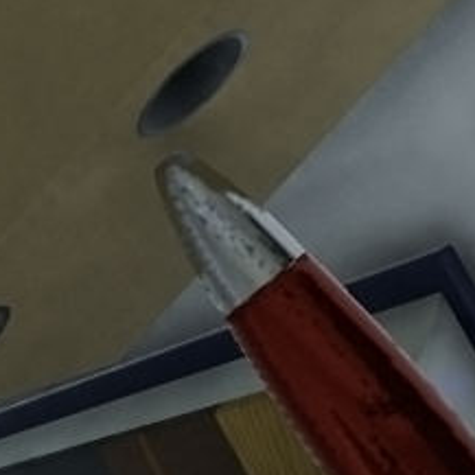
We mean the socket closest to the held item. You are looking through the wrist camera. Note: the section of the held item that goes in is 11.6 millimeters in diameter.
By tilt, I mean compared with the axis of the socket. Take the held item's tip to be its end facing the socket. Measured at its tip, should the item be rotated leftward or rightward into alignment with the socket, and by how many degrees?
Leftward, 5°
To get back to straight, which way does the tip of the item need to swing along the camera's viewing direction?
Away from the camera
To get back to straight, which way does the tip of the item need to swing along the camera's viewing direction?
Away from the camera
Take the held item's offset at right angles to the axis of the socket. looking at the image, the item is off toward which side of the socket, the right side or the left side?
the left side
